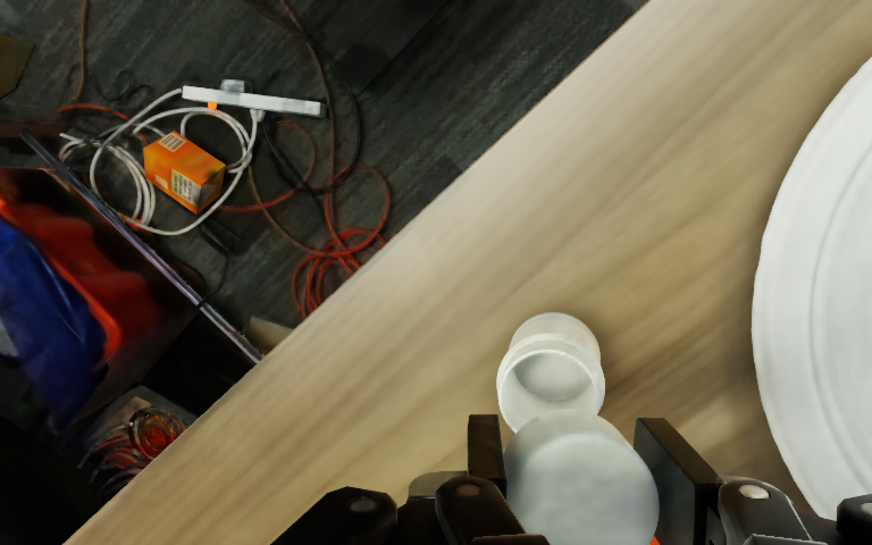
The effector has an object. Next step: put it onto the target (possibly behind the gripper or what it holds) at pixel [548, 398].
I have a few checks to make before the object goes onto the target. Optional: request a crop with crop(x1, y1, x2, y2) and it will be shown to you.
crop(330, 185, 690, 545)
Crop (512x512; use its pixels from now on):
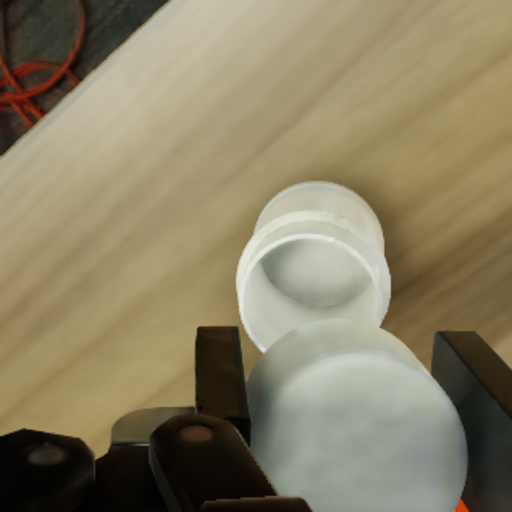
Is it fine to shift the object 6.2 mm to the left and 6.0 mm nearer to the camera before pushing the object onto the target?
Not yet. Tilt the object's rear end 11 deg to the left and 6 deg further from the camera, pivoting on its leading end. Then make that move, and push it straight on.
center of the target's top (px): (310, 304)
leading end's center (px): (337, 414)
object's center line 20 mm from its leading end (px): (362, 462)
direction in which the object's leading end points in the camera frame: [0.01, -0.05, 1.00]
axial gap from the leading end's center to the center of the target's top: 37.4 mm
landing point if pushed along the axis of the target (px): (338, 334)
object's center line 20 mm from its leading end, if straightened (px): (336, 473)
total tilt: 12 deg
